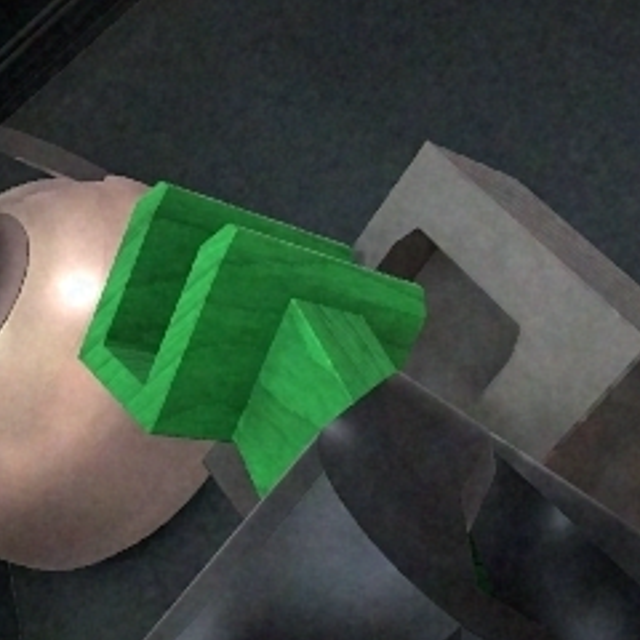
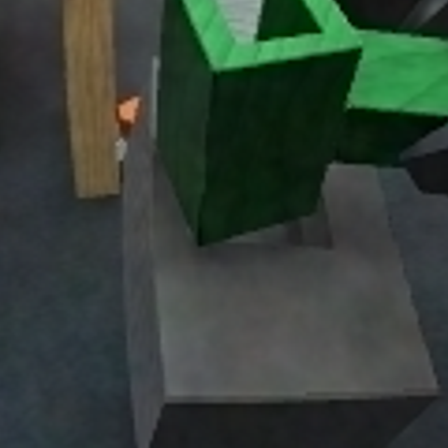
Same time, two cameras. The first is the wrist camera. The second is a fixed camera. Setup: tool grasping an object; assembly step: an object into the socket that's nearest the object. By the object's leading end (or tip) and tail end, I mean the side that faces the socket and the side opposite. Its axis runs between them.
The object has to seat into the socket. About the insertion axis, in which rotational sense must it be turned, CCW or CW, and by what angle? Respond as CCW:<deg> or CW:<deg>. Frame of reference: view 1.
CW:16

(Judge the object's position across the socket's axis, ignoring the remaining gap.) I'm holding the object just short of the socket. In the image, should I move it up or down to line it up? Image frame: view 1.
down

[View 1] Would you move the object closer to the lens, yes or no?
Yes

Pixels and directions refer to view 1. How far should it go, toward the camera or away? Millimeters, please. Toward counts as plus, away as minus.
+8 mm

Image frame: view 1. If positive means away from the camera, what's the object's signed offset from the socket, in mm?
+8 mm

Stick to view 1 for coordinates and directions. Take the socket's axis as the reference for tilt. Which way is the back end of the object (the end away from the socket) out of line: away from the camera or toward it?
Away from the camera

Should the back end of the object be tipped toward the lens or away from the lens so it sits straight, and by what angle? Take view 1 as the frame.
Toward the lens, 8°

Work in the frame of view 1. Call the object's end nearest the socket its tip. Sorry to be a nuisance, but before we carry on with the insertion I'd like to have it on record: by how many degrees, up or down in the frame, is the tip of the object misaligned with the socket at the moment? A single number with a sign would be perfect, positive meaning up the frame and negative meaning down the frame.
-7°

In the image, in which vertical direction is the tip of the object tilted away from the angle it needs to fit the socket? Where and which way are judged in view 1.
Down
